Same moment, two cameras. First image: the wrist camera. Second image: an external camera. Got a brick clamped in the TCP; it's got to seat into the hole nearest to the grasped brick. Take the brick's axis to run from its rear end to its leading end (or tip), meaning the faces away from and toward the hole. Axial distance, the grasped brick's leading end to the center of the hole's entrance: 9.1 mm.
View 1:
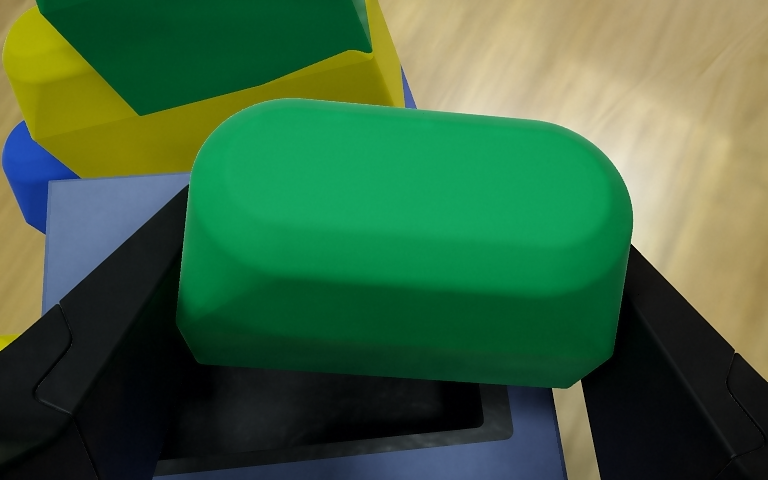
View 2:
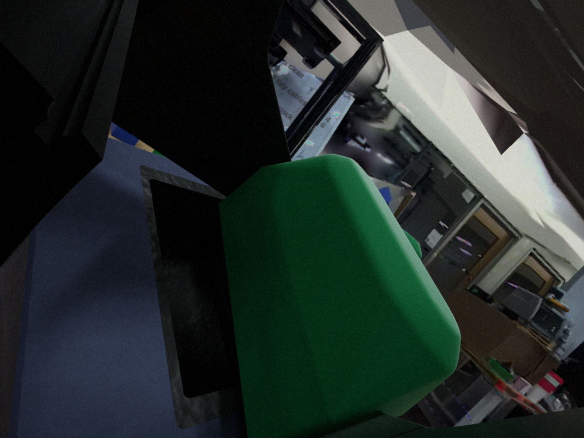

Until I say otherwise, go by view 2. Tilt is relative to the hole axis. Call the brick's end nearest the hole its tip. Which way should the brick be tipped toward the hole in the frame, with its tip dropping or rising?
dropping

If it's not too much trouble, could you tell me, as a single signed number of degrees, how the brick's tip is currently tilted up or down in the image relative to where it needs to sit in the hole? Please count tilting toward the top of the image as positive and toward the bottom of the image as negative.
+5°

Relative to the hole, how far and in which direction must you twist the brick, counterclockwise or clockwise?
Twist it 9° counterclockwise.

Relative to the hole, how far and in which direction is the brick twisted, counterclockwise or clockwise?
It's twisted 9° clockwise.

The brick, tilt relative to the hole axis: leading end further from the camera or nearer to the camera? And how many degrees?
5 degrees nearer

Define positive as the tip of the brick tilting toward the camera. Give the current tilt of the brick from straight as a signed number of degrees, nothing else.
5

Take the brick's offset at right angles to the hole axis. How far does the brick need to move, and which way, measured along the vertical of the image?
19 mm toward the top
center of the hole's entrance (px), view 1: x=299, y=354
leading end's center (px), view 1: x=390, y=289
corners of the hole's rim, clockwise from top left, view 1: x=120, y=283, x=460, y=256, x=485, y=427, x=116, y=464
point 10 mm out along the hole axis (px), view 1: x=297, y=344
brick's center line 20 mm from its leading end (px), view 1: x=403, y=241
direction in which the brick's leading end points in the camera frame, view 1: [-0.09, 0.43, 0.90]
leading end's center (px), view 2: x=272, y=307
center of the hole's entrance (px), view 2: x=214, y=269
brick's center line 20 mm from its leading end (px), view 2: x=329, y=273
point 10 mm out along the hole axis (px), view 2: x=234, y=251
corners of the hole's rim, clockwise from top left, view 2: x=148, y=177, x=230, y=201, x=288, y=372, x=184, y=399
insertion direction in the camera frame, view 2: [-0.67, 0.60, 0.44]
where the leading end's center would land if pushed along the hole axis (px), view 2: x=252, y=322
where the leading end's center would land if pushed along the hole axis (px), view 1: x=386, y=301
